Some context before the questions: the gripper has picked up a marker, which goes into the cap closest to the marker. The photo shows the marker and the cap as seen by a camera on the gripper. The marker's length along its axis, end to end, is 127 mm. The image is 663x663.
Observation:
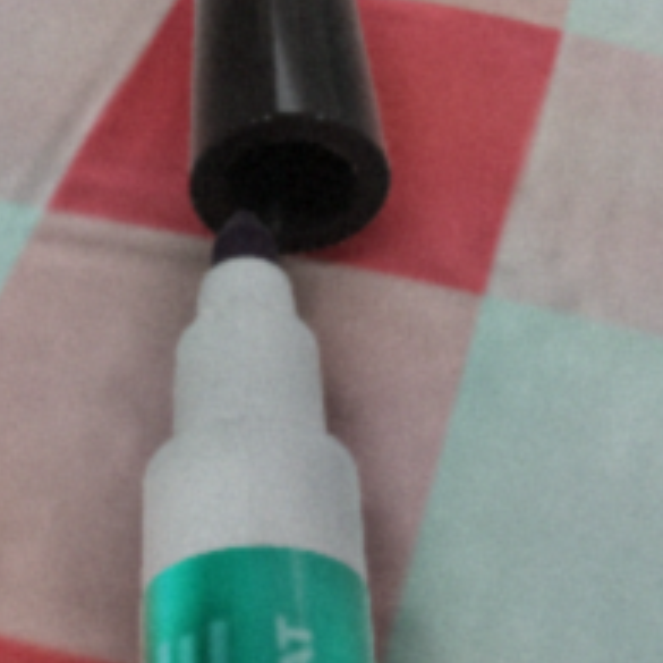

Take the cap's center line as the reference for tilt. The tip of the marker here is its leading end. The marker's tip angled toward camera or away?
away
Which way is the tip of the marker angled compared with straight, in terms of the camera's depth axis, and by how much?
Away from the camera, 3°
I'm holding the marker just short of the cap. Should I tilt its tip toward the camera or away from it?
Toward the camera.
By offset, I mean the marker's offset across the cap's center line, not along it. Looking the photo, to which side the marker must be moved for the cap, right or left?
Right
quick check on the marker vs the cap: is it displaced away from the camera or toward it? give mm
away from the camera, 1.6 mm
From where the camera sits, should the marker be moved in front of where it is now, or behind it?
in front
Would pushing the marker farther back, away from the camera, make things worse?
Yes
